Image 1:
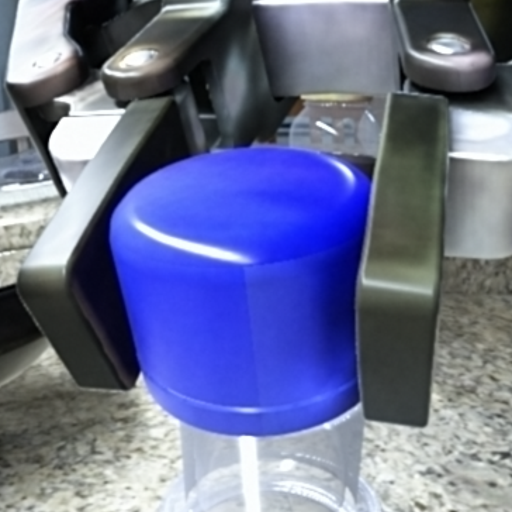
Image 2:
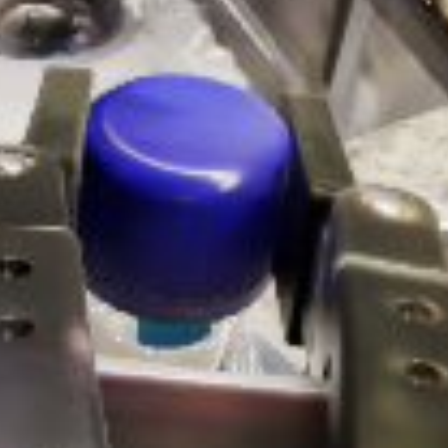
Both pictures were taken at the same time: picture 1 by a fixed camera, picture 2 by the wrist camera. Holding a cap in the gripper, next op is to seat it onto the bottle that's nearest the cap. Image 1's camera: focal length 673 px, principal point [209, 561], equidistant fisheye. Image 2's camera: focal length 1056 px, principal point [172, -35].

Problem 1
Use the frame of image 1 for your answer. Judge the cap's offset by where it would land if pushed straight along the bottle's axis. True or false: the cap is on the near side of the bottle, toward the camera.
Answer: True
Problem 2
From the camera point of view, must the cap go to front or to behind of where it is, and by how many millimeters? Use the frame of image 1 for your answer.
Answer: To behind, 1.5 mm
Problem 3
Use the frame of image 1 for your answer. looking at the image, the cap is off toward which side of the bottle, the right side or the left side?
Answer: the left side
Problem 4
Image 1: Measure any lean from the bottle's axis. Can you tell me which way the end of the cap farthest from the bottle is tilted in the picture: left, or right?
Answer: Left
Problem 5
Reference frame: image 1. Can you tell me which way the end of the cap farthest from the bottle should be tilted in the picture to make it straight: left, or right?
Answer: Right
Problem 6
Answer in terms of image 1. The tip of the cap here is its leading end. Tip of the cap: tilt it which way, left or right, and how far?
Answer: 4° to the left
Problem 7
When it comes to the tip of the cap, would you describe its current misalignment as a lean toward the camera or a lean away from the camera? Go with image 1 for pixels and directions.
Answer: Away
